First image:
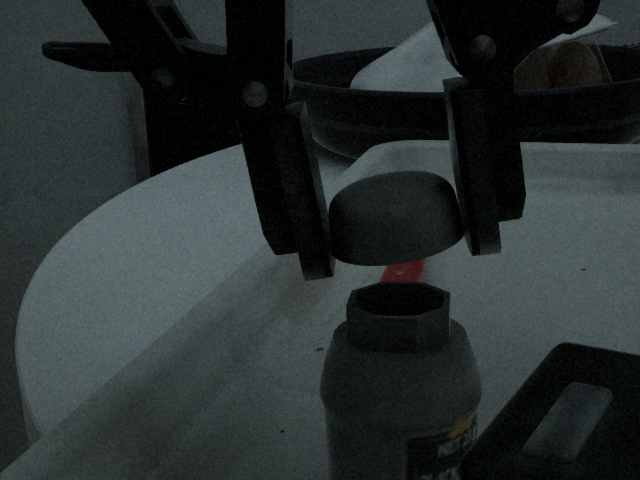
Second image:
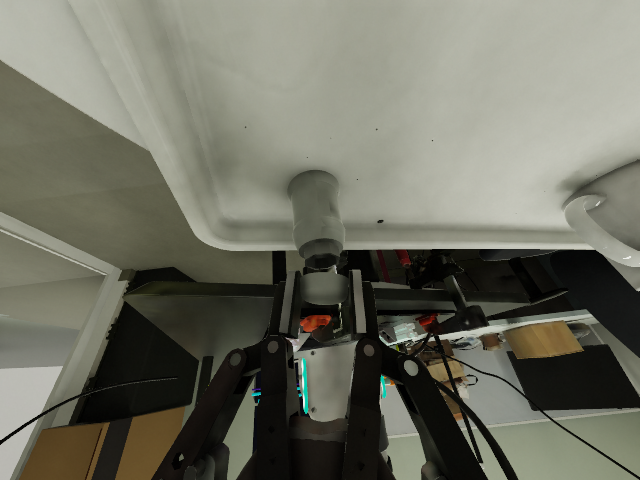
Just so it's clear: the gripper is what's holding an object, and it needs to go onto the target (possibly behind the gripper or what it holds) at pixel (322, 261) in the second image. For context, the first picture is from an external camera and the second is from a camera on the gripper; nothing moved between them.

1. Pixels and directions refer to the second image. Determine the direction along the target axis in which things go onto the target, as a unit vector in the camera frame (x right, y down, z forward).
[-0.10, -0.84, 0.54]

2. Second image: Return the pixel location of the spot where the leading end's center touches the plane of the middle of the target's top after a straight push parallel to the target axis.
(322, 260)

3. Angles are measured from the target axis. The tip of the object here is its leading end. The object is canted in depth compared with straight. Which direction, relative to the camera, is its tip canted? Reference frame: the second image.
Toward the camera

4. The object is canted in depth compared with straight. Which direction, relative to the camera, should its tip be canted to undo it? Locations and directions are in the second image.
Away from the camera

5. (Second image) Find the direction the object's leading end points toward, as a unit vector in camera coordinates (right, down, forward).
[0.03, -0.87, 0.48]

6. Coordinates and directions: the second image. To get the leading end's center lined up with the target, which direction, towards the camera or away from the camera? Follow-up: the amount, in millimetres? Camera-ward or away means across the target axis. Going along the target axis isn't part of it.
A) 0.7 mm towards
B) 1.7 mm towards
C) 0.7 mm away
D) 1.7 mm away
D

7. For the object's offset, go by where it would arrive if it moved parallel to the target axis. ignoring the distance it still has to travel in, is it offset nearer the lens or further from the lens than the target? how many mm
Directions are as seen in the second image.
nearer the lens, 1.7 mm

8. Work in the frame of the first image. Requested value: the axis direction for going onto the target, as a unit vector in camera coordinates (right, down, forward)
[0.04, 0.95, 0.30]

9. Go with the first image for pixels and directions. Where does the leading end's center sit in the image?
(397, 238)

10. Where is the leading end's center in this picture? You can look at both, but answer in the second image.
(324, 280)

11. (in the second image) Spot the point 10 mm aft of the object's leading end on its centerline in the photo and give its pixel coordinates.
(324, 296)

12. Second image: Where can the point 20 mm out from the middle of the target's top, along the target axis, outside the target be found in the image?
(325, 290)

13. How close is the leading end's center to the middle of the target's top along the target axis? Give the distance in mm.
14.3 mm

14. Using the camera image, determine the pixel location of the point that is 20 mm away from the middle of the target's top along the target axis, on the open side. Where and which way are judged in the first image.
(397, 216)

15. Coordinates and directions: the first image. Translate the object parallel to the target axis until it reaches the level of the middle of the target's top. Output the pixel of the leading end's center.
(398, 296)

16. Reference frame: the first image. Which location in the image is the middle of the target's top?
(399, 299)

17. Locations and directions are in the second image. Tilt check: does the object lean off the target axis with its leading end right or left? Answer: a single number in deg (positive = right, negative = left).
8.1

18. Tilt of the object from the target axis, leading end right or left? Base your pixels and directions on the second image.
right

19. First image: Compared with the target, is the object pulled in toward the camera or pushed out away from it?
Pushed out

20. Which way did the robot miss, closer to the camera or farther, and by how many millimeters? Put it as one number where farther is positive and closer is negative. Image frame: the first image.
+1.7 mm

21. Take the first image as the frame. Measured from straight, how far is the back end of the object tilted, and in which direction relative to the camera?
3.3°, toward the camera

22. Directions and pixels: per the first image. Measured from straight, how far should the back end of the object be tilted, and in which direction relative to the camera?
3.3°, away from the camera
